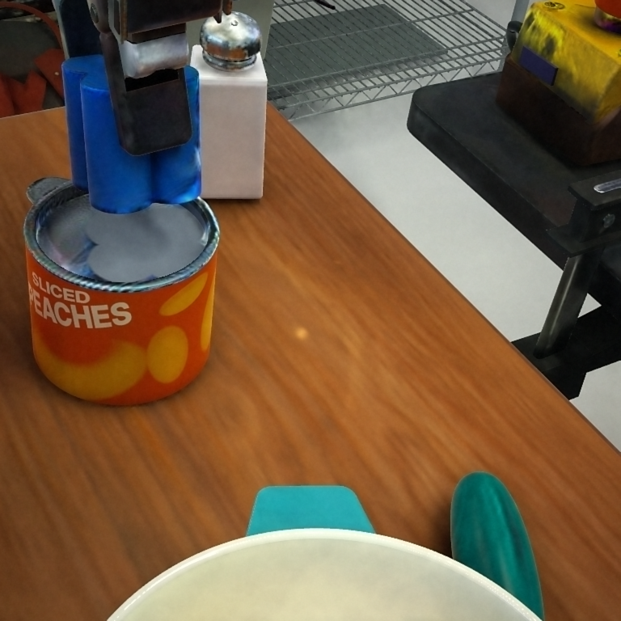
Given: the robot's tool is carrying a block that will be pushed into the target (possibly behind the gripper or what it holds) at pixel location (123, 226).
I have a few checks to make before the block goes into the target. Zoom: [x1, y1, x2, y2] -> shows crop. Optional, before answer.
[0, 50, 340, 390]
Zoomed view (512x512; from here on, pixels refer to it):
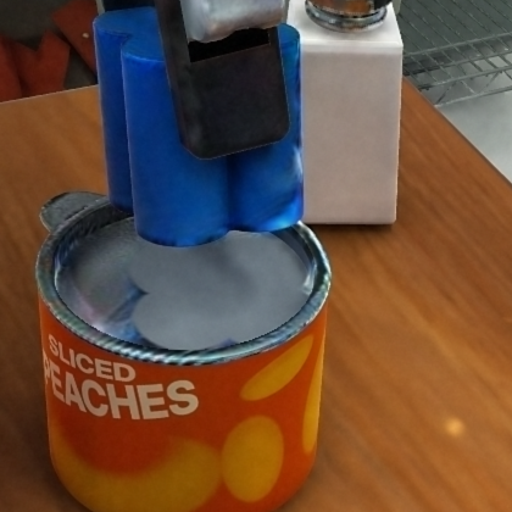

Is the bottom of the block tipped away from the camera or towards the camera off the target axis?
Towards

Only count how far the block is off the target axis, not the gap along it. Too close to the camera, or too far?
Too far.

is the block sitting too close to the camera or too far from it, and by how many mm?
too far from the camera, 2 mm

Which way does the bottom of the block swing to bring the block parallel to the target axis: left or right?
Left

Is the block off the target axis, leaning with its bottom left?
No

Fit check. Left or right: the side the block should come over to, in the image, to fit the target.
Left

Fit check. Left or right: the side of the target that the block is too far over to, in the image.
Right

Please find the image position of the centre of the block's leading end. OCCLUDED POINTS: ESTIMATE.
(206, 206)

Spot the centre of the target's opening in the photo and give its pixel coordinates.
(185, 265)

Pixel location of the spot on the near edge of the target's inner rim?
(184, 349)

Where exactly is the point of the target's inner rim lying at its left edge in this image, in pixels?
(51, 262)

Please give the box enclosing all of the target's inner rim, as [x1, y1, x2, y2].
[53, 192, 315, 348]

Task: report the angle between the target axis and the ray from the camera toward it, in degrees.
53°

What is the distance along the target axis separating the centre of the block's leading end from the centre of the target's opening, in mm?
15 mm

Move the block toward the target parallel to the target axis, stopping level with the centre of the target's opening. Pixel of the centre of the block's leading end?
(205, 261)

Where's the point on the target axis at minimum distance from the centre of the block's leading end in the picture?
(186, 210)
